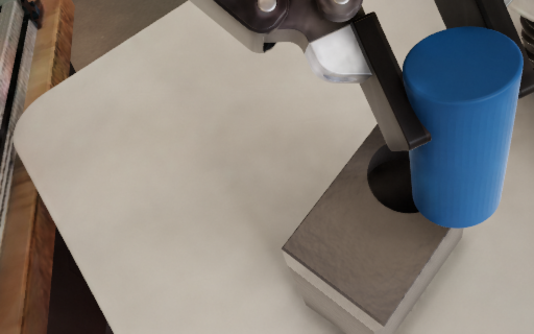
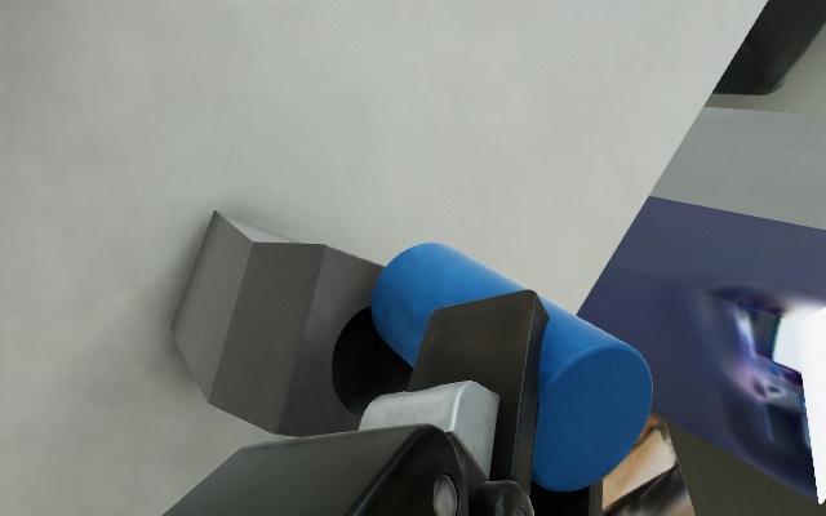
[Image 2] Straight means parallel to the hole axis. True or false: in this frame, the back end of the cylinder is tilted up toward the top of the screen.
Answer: False
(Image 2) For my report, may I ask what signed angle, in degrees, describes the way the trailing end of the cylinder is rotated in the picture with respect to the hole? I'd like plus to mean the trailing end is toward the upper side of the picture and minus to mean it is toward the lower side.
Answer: -18°
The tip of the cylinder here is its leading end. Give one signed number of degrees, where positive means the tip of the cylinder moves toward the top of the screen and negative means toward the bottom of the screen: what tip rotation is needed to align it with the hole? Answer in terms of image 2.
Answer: -18
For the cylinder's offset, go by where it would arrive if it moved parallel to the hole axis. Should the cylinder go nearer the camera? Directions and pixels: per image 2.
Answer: Yes
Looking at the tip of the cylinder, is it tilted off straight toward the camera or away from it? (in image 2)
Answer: Away
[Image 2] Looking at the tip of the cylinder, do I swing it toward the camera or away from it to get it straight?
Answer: Toward
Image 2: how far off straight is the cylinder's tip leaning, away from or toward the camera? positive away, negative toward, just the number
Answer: +8°
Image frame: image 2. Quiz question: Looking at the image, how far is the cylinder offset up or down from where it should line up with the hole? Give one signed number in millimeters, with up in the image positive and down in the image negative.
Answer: +17.5 mm
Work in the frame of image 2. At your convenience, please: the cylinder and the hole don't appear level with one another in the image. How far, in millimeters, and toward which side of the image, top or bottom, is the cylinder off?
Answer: Toward the top, 17.5 mm
